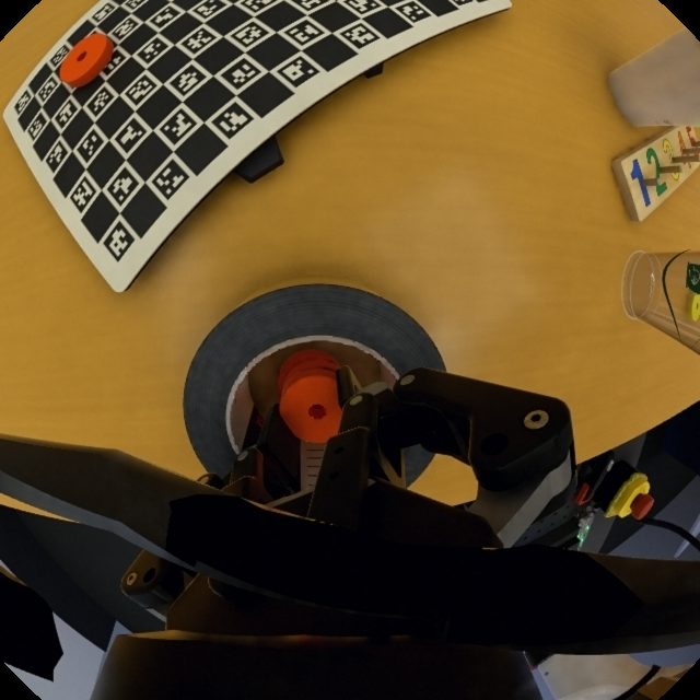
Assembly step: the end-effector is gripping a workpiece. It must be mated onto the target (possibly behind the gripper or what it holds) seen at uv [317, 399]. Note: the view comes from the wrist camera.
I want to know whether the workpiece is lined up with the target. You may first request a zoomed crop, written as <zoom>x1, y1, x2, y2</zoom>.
<zoom>220, 340, 360, 480</zoom>
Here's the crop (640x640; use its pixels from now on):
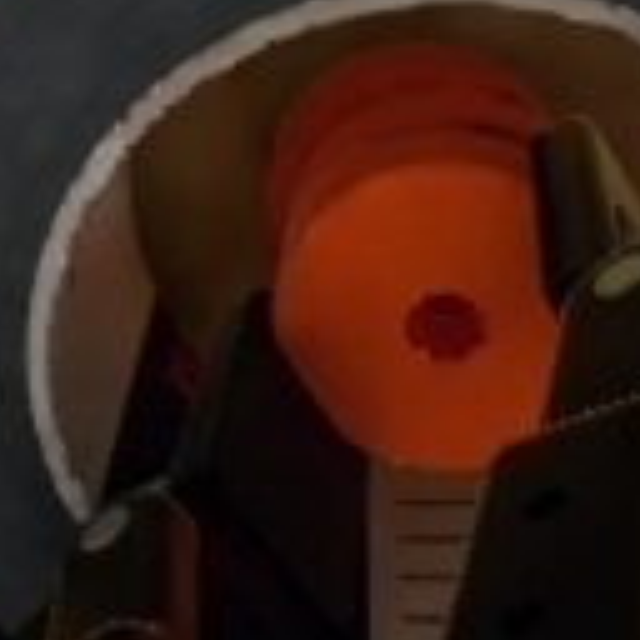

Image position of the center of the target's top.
[447, 273]

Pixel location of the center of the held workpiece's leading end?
[448, 283]

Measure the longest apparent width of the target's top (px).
327

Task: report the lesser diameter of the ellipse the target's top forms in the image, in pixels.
290

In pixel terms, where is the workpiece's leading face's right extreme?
[614, 270]

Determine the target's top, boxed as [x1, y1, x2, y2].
[283, 121, 608, 412]

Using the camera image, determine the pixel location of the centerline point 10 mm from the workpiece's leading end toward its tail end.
[447, 327]

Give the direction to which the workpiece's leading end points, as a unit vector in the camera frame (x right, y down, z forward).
[-0.08, -0.30, 0.95]

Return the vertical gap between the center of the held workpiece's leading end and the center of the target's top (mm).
2.6

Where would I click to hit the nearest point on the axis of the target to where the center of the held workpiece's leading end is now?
[448, 283]

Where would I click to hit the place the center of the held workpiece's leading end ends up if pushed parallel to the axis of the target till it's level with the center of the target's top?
[447, 272]

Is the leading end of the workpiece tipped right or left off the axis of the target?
Right

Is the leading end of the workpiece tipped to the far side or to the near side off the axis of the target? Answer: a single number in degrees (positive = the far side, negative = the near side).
0
